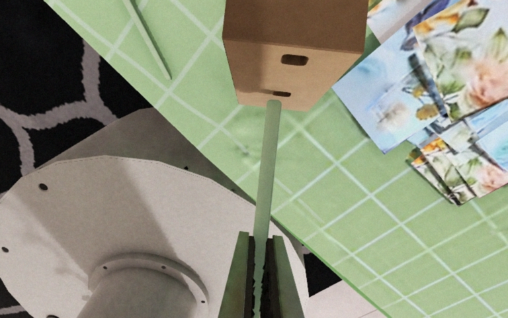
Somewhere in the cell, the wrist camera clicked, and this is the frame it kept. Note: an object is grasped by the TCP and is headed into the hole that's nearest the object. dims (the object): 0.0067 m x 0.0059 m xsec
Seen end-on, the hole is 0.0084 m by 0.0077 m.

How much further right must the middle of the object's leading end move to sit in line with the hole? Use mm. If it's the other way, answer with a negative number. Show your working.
Leading end at x=274, y=101, hole at x=281, y=94
Gap along the axis ≈ 4.4 mm
Pushed straight in, it lands at x=275, y=92
Its miss has a component of 6.2 px left
Scale that way ≈ 2.17 px/mm
Offset = 6.2 / 2.17 = 2.9 mm
Answer: 2.9

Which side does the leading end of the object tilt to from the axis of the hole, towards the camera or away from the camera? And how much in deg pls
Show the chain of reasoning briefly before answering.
If it were straight, the object would be seen about 75° from end-on
It's seen about 65° from end-on
Its back end leans 75 - 65 = 10° towards the camera, so its leading end points away from the camera
Answer: Away, 10 deg

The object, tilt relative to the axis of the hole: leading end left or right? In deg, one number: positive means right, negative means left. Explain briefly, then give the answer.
Leading end at x=274, y=101
50 mm back along its center line: x=263, y=212
If it were straight, that would be at x=262, y=210
The difference has a component of 0.6 px right
At about 2.3 px/mm, that's 0.6 / 2.3 = 0.3 mm
Its back end leans asin(0.3 / 50) = 0° that way
Answer: 0
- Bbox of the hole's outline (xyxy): [272, 91, 291, 96]
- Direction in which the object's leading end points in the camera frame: [0.11, -0.97, 0.22]
